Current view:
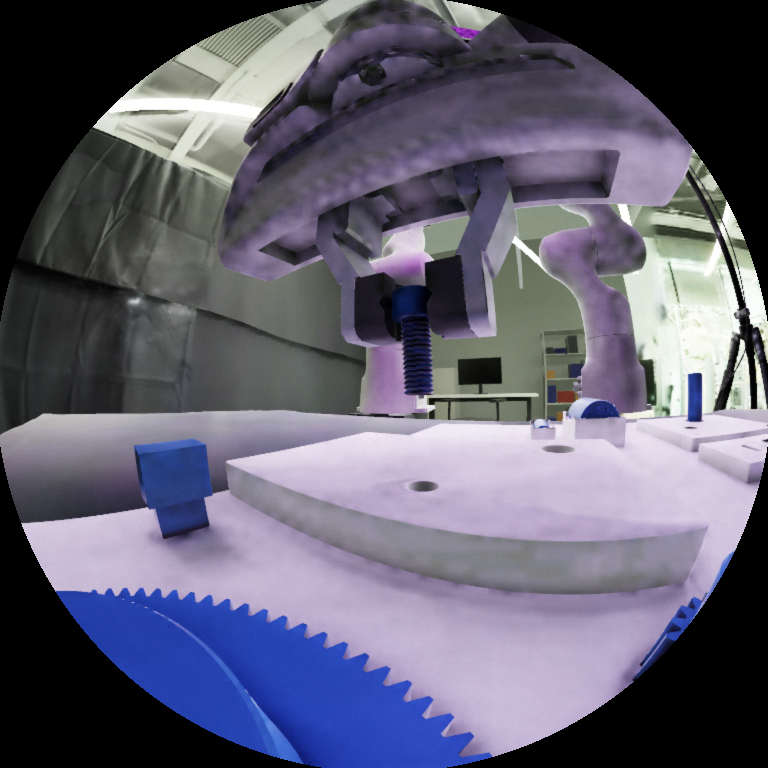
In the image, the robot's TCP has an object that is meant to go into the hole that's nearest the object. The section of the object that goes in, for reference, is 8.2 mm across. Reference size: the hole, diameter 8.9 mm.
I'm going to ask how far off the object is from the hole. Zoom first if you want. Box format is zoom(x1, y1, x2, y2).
zoom(210, 250, 540, 580)
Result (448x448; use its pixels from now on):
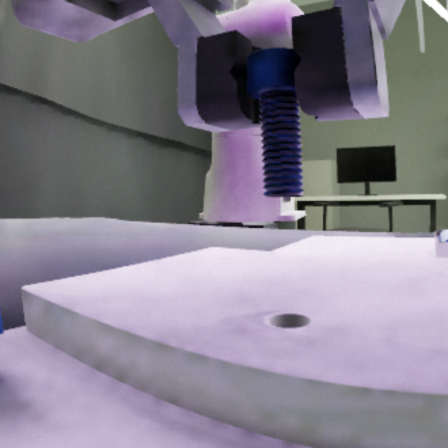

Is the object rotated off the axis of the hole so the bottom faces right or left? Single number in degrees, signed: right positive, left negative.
0

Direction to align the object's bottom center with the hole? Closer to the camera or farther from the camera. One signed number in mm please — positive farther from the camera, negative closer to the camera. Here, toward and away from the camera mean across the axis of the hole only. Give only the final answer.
4

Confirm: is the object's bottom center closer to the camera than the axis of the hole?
yes

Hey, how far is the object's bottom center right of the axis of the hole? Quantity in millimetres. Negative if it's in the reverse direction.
-1

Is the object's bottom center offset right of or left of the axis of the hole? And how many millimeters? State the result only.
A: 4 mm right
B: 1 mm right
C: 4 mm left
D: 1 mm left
D
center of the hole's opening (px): (289, 320)
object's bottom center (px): (283, 196)
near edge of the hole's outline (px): (289, 327)
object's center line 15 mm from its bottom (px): (281, 120)
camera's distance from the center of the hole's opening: 8.0 cm
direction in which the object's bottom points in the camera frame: [0.01, 1.00, -0.01]
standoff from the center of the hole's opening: 27 mm
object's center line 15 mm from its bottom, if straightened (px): (281, 120)
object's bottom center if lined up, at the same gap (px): (289, 196)
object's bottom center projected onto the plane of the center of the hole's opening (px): (283, 327)
